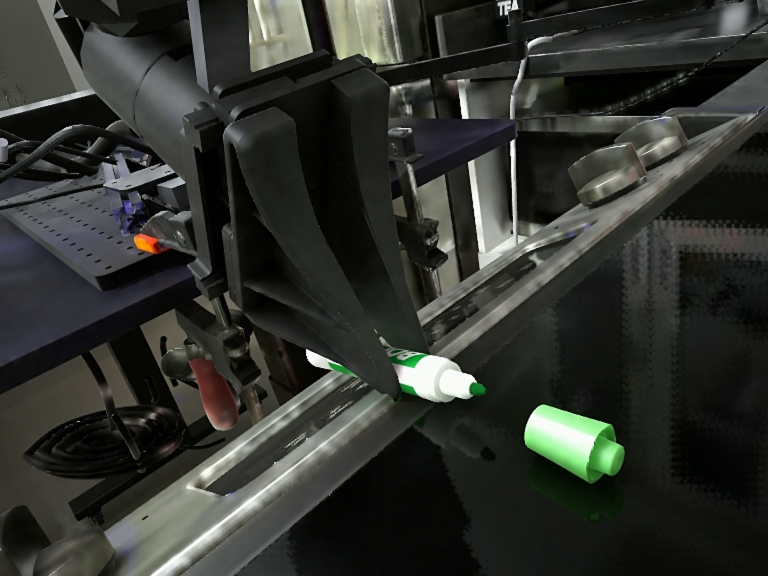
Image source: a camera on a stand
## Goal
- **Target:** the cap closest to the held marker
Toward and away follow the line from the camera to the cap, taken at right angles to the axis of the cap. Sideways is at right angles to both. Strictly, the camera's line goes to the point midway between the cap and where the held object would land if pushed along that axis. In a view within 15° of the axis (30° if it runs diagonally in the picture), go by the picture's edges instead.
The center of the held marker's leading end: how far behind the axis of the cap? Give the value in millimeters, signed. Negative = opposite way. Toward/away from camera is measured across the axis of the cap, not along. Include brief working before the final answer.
Leading end at [485, 391], cap at [537, 426]
Gap along the axis ≈ 19.7 mm
Pushed straight in, it lands at [533, 411]
Its miss has a component of 8.6 px toward the viewer
Scale that way ≈ 1.37 px/mm
Offset = 8.6 / 1.37 = 6.3 mm
Final answer: -6.3

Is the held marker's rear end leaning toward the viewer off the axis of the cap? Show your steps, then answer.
Leading end at [485, 391]
50 mm back along its center line: [397, 368]
If it were straight, that would be at [389, 351]
The difference has a component of 12.2 px away from the viewer
At about 1.54 px/mm, that's 12.2 / 1.54 = 7.9 mm
Its rear end leans asin(7.9 / 50) = 9° that way, so its leading end points toward the viewer
Final answer: No

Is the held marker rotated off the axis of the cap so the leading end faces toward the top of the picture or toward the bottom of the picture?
Up

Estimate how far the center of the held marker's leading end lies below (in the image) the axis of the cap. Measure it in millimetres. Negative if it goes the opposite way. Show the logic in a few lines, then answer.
Leading end at [485, 391], cap at [537, 426]
Gap along the axis ≈ 19.7 mm
Pushed straight in, it lands at [533, 411]
Its miss has a component of 12.5 px toward the top of the picture
Scale that way ≈ 2.99 px/mm
Offset = 12.5 / 2.99 = 4.2 mm
Final answer: -4.2

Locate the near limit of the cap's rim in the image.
[528, 422]

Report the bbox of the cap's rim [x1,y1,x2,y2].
[525, 406, 548, 446]
